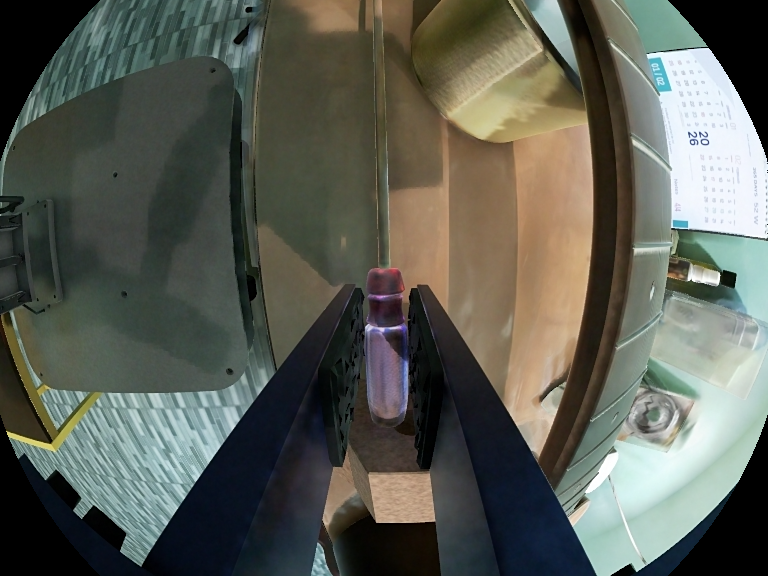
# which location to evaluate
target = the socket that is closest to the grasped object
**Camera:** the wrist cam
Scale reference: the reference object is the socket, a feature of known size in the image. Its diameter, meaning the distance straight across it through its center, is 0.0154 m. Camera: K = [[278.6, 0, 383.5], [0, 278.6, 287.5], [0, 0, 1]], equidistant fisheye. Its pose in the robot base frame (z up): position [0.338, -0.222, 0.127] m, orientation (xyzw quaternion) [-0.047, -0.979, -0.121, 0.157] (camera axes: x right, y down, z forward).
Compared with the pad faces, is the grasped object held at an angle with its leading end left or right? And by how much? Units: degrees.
2° right
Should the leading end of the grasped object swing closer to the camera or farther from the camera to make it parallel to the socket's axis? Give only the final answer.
farther
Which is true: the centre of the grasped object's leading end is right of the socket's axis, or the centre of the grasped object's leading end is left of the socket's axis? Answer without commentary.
left
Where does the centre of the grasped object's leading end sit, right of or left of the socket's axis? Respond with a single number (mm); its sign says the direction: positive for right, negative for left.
-9.1
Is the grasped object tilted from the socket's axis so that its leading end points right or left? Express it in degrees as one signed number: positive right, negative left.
-1
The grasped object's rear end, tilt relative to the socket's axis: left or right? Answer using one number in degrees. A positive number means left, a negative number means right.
-1
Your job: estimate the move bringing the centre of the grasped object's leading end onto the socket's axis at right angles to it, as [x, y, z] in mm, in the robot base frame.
[-8.8, 0.0, 2.5]
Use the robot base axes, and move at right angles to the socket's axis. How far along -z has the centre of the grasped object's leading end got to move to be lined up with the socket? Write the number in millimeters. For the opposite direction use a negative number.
-2.5
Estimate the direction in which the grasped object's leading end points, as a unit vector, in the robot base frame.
[0.06, 0.99, 0.10]
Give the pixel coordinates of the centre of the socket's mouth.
(412, 422)
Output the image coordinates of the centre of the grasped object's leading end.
(388, 420)
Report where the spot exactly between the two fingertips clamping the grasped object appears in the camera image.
(386, 323)
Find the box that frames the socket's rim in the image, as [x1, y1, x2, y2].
[392, 409, 432, 435]
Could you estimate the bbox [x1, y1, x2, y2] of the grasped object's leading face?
[372, 411, 404, 429]
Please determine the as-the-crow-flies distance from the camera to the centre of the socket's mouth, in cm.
11.2 cm
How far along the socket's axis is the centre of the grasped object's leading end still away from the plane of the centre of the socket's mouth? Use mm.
2.1 mm
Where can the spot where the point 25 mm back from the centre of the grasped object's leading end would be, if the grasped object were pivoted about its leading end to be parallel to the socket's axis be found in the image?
(384, 365)
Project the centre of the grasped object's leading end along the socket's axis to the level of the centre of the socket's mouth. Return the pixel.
(388, 424)
